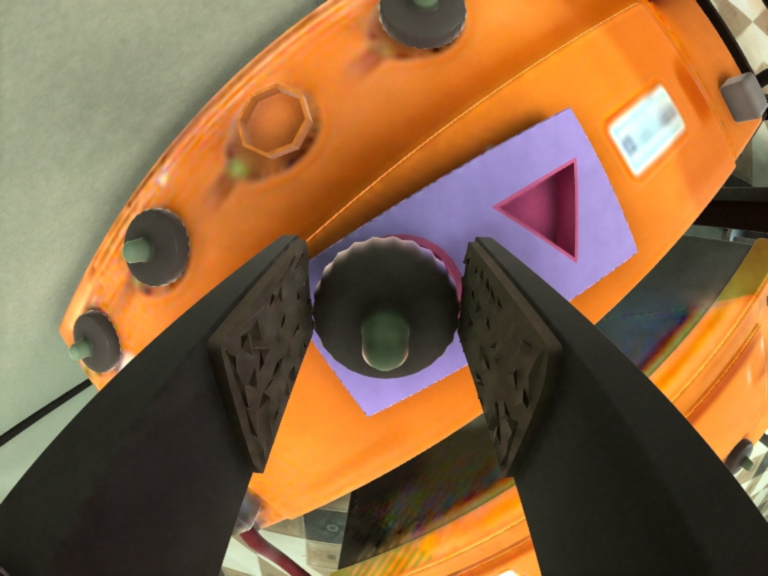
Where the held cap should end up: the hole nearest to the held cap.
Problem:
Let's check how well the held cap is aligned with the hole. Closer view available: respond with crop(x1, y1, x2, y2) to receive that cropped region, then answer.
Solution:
crop(230, 140, 530, 440)
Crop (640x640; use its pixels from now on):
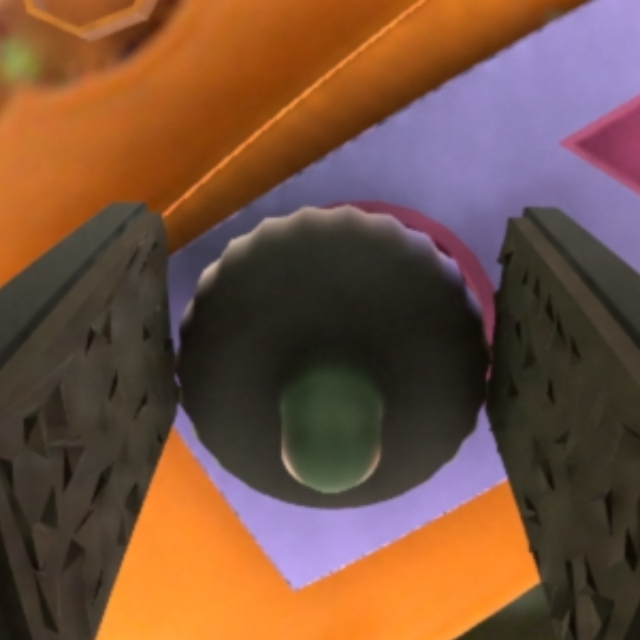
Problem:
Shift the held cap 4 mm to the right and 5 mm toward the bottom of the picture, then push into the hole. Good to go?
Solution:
No. Tilt the held cap's rear end 11.3 degrees toward the top of the picture, pivoting on its leading end. Then make that move, and guide it straight in.
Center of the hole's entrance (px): x=362, y=343
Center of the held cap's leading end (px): x=333, y=349
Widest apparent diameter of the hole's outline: 251 px
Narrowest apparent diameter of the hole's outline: 242 px
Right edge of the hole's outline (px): x=487, y=344
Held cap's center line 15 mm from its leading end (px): x=331, y=412
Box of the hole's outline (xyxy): [237, 217, 487, 459]
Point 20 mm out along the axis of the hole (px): x=363, y=381
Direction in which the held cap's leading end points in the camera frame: [0.02, -0.39, 0.92]
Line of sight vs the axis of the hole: 13.8 degrees
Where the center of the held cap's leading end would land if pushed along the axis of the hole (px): x=338, y=311
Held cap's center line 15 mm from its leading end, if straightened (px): x=328, y=386
